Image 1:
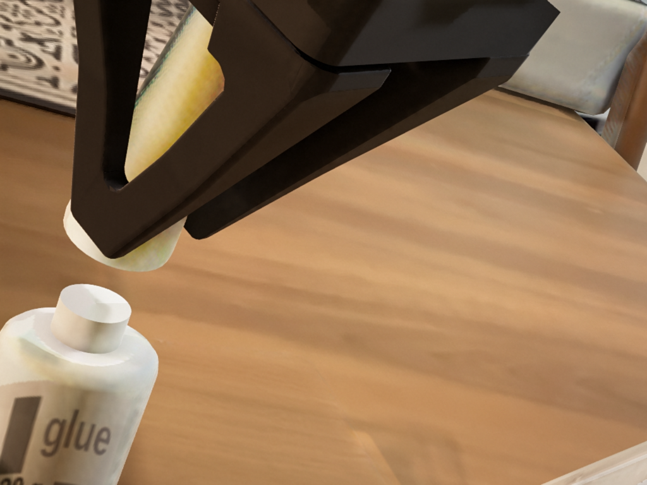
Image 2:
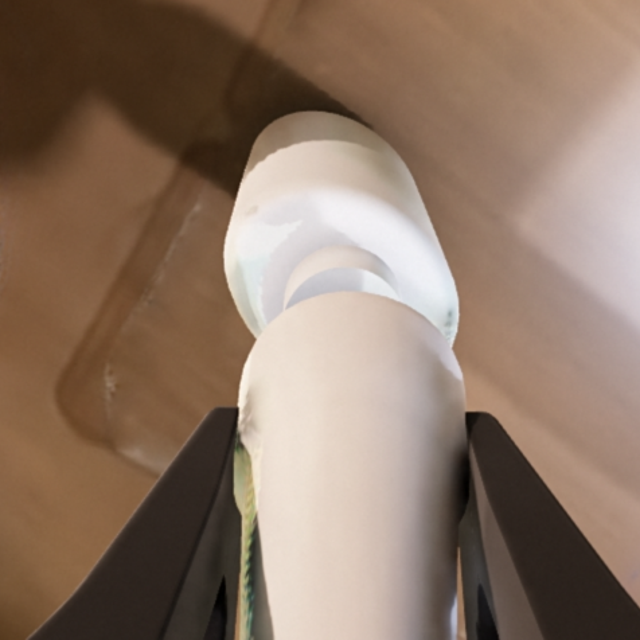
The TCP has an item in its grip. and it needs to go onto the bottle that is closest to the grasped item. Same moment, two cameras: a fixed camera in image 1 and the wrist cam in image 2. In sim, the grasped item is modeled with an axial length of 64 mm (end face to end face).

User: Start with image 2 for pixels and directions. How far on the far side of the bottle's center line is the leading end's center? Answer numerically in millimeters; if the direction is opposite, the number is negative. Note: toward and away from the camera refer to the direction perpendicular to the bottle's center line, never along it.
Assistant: -0.6
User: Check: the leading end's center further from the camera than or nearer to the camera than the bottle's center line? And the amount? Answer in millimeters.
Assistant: 0.6 mm nearer
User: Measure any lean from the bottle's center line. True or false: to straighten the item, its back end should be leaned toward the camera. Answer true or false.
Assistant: true
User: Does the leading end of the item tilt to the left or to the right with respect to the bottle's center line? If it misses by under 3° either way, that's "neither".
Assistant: right
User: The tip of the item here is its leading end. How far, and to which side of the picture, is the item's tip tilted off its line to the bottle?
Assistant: 4° to the right
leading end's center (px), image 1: (117, 236)
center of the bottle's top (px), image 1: (96, 303)
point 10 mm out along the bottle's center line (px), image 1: (109, 263)
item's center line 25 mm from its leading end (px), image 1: (160, 142)
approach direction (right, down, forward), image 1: [-0.34, 0.86, 0.38]
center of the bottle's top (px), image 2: (344, 327)
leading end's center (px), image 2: (352, 386)
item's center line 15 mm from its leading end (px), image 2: (349, 489)
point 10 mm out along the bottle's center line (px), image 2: (346, 364)
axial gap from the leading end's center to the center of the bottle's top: 16.4 mm
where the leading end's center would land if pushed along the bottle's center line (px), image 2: (347, 322)
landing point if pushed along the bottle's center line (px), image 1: (95, 301)
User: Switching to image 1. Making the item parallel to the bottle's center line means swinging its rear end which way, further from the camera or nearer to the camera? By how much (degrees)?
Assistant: 9° further
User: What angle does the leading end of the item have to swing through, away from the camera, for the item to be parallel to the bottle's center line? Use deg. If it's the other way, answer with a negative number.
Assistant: -9
